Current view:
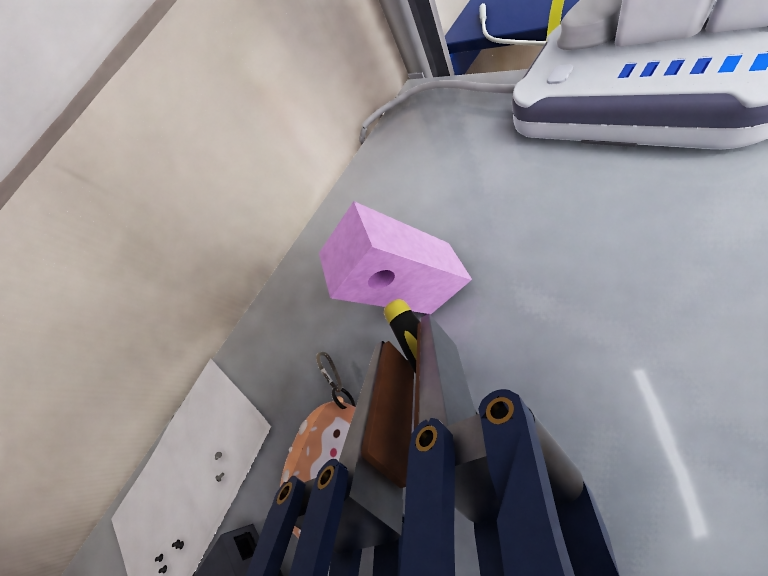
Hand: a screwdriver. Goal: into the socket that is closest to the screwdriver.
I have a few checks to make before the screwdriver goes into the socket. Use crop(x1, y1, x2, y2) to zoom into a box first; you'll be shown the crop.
crop(320, 240, 430, 350)
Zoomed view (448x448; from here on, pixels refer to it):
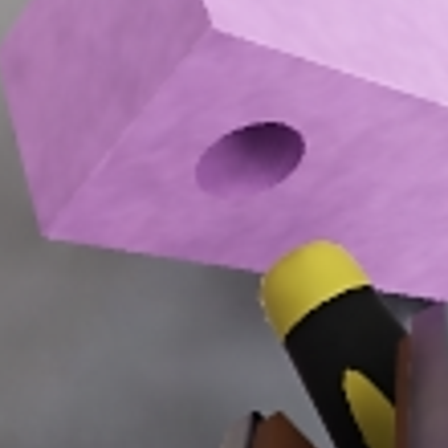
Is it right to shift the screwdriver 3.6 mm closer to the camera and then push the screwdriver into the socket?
No. Tilt the screwdriver's back end 9.9° left and 9.9° closer to the camera, pivoting on its leading end. Then make that move, and slide it straight in.
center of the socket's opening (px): (250, 161)
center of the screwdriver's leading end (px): (291, 259)
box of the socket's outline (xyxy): [195, 122, 305, 198]
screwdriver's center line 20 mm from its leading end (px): (374, 389)
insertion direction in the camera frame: [-0.31, -0.77, 0.56]
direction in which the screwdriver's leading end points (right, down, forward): [-0.49, -0.77, 0.40]
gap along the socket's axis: 14.2 mm
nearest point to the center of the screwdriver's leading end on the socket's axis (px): (284, 246)
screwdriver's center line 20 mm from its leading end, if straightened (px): (346, 393)
